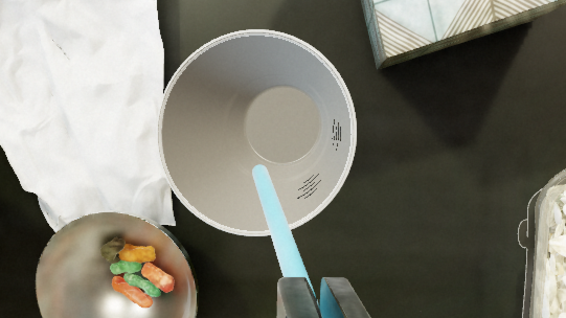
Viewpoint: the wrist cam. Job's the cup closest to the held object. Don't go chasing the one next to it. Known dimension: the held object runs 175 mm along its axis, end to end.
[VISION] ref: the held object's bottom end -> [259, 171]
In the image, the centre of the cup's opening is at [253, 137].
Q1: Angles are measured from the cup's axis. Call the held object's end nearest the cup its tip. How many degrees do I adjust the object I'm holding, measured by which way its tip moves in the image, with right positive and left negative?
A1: 12.2°
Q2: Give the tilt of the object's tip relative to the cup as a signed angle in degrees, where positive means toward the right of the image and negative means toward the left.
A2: -12.2°
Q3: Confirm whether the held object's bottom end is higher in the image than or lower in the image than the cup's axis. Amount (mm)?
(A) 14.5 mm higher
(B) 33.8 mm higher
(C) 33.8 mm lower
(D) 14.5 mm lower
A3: D
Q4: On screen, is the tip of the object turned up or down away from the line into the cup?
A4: up
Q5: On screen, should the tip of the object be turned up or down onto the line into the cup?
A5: down
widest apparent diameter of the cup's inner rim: 198 px
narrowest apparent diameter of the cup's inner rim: 191 px
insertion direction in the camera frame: [0.16, -0.27, 0.95]
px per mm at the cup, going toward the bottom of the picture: 2.1
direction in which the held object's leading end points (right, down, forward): [-0.06, -0.45, 0.89]
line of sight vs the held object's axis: 16.9°
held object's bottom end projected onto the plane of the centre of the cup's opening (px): [264, 167]
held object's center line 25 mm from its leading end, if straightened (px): [252, 177]
